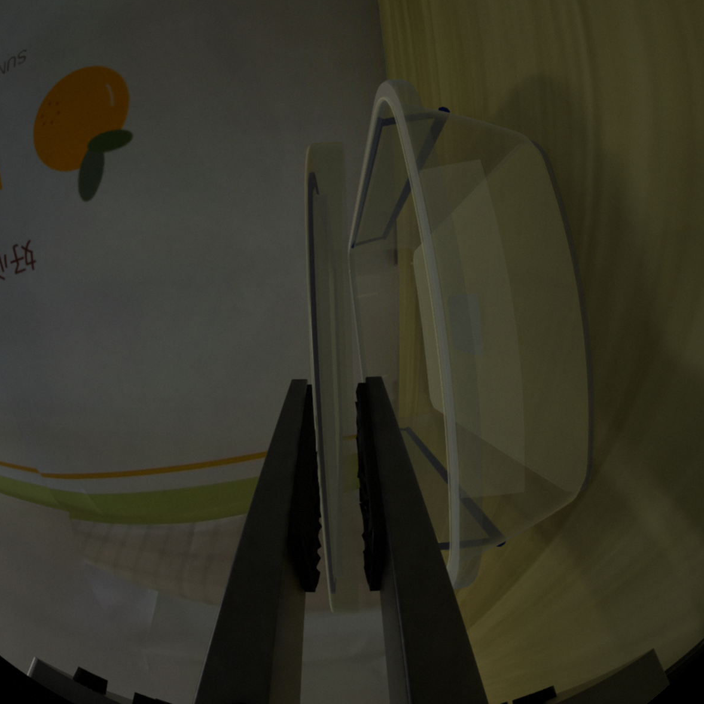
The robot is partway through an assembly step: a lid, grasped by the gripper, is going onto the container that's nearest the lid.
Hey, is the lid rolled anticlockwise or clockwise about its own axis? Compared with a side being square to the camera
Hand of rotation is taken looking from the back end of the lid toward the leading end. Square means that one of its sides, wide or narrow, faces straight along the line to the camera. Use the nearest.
clockwise

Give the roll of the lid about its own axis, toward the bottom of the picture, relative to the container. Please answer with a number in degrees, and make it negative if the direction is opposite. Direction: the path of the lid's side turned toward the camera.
+5

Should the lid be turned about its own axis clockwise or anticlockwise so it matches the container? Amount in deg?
anticlockwise, 5°

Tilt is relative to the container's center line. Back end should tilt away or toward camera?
toward

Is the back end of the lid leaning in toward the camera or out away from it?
away

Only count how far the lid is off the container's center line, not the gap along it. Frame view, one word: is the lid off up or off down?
down

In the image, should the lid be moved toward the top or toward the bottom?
Top

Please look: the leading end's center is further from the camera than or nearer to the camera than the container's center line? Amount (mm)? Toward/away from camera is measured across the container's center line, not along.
Can't tell exactly from this view: probably between 5.0 mm nearer and 11.0 mm further. I'd look again from closer, or from another side.

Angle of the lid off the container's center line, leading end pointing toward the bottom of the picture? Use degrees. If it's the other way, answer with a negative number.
+5

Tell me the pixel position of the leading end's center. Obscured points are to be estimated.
(347, 370)

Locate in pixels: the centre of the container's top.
(373, 336)

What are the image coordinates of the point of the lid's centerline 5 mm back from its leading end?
(337, 370)

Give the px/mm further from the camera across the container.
0.3

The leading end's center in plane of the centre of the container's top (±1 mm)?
no

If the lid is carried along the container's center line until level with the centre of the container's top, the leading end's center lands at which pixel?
(378, 366)

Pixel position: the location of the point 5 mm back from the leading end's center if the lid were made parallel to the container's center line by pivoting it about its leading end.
(337, 371)
